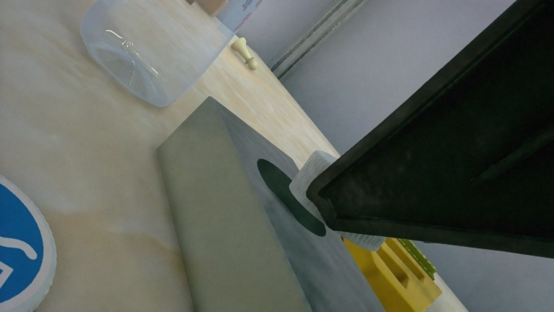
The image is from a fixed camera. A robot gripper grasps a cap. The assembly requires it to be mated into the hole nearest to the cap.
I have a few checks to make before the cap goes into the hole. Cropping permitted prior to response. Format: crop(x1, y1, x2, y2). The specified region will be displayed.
crop(200, 92, 420, 312)
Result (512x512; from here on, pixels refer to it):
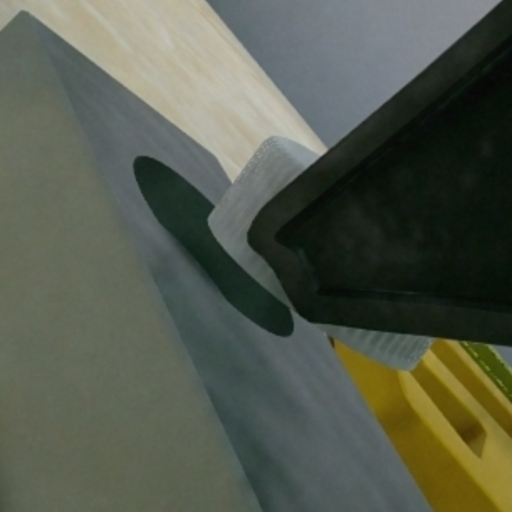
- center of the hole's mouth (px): (215, 243)
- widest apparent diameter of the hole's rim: 235 px
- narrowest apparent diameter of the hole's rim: 57 px
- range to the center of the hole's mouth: 13.4 cm
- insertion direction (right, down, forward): [-0.72, 0.66, 0.21]
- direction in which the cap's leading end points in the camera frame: [-0.55, 0.82, 0.17]
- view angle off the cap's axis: 78°
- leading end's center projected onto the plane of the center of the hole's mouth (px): (266, 326)
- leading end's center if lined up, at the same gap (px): (256, 206)

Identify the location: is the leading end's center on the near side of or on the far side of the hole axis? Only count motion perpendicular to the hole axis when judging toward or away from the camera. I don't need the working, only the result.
near side

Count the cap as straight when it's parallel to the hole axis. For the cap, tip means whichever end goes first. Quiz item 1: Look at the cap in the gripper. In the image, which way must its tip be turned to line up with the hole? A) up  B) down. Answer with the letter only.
A

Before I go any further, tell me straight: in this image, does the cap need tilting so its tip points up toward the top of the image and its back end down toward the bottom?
Yes
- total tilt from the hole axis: 13°
